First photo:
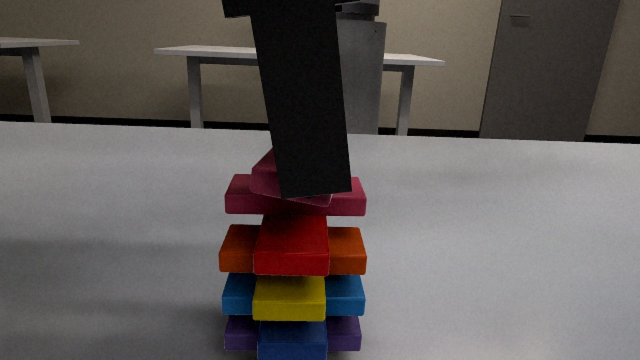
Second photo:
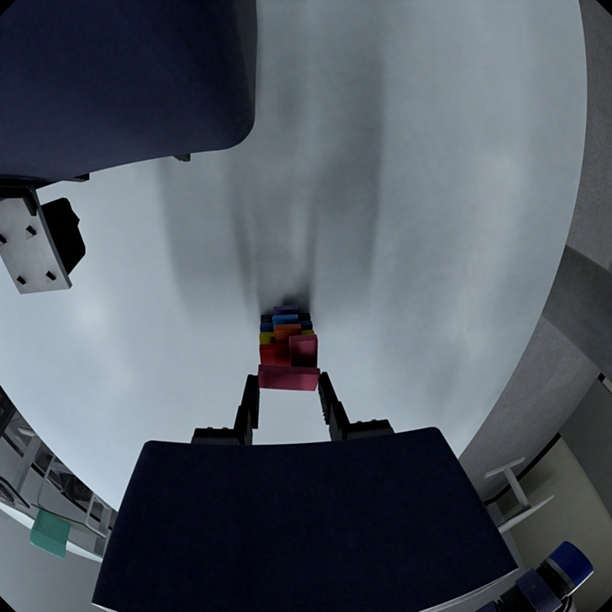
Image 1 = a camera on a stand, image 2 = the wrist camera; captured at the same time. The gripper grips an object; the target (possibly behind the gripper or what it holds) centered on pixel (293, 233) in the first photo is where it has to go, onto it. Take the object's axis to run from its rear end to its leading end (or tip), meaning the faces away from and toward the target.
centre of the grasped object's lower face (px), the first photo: (304, 173)
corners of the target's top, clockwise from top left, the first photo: (262, 215), (327, 217), (330, 255), (251, 253)
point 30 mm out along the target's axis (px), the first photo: (295, 127)
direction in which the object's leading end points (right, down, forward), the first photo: [-0.15, 0.93, 0.34]
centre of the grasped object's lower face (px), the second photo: (287, 374)
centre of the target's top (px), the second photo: (275, 358)
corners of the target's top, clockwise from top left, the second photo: (258, 349), (290, 347), (290, 367), (260, 369)
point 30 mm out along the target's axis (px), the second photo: (276, 388)
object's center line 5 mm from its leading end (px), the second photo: (288, 380)
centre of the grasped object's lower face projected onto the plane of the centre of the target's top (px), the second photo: (286, 360)
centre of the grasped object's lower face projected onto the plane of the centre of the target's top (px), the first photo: (302, 221)
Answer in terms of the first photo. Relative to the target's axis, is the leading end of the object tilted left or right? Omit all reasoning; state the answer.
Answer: left
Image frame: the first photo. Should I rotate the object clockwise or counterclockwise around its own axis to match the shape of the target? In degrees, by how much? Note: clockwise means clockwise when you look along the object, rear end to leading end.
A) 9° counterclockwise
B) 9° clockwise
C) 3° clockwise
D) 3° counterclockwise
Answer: A
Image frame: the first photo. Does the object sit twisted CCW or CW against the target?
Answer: It sits twisted 9° CW.
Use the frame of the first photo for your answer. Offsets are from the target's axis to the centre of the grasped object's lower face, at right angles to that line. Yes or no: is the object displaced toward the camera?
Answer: No
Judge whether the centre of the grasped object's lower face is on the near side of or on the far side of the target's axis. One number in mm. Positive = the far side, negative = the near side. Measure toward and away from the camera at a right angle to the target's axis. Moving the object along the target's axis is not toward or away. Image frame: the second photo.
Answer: 2.6
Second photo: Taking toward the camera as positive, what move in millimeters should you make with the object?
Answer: 2.6 mm
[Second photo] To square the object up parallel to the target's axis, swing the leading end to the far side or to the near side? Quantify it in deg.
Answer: far side, 6°
